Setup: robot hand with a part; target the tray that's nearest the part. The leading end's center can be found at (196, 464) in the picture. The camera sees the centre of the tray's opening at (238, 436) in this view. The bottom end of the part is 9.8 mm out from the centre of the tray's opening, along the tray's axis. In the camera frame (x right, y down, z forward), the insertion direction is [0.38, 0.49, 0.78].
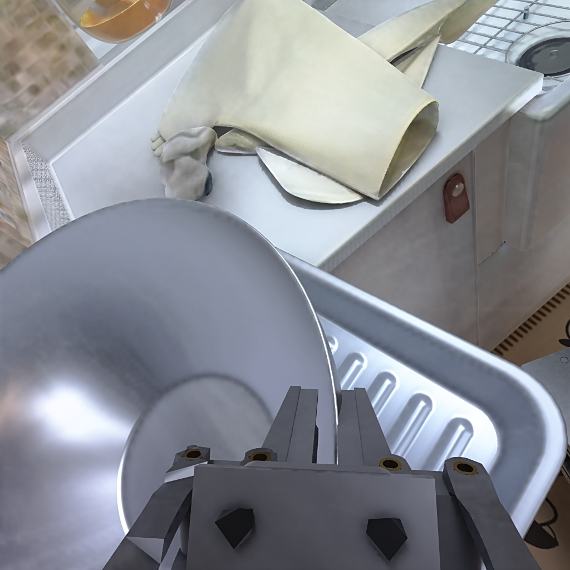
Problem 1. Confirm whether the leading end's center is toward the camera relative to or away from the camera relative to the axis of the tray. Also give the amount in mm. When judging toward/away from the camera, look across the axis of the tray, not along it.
20.3 mm away
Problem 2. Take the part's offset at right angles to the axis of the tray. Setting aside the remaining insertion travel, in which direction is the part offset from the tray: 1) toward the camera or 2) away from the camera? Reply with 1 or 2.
2
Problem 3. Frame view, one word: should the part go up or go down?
up
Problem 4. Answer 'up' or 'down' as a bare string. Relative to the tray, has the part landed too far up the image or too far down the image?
down
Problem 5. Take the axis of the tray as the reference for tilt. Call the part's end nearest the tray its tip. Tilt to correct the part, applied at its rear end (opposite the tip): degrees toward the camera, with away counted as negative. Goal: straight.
-2°
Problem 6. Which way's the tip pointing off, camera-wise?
Away from the camera.
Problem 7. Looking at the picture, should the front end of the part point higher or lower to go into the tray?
lower
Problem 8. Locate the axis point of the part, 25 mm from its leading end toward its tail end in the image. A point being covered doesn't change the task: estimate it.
(176, 461)
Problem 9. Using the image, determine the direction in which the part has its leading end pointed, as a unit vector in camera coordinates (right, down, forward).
[0.37, 0.44, 0.82]
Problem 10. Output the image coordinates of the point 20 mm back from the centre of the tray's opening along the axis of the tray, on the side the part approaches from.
(225, 430)
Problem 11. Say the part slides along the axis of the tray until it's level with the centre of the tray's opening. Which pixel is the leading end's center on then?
(204, 466)
